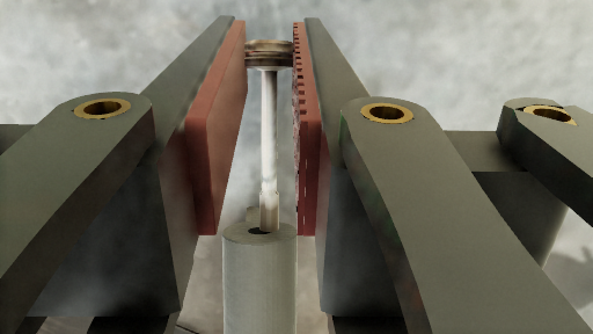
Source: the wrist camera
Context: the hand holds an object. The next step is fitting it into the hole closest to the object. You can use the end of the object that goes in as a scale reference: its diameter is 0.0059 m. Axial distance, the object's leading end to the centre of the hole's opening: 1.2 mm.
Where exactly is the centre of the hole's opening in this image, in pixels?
[260, 230]
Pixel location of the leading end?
[269, 228]
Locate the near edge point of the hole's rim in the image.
[259, 234]
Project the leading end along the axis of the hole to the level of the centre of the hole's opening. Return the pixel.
[269, 232]
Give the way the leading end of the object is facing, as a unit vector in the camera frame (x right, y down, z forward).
[-0.01, 0.99, 0.17]
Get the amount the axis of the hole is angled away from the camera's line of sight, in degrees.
72°
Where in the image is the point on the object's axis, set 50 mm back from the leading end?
[269, 61]
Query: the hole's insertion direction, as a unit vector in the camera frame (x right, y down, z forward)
[-0.01, 0.99, 0.16]
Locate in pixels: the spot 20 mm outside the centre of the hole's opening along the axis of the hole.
[259, 167]
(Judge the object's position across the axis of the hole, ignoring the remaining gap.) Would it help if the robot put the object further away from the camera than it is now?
Yes
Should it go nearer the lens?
No
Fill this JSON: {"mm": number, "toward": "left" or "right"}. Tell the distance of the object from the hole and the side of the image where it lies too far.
{"mm": 2.8, "toward": "right"}
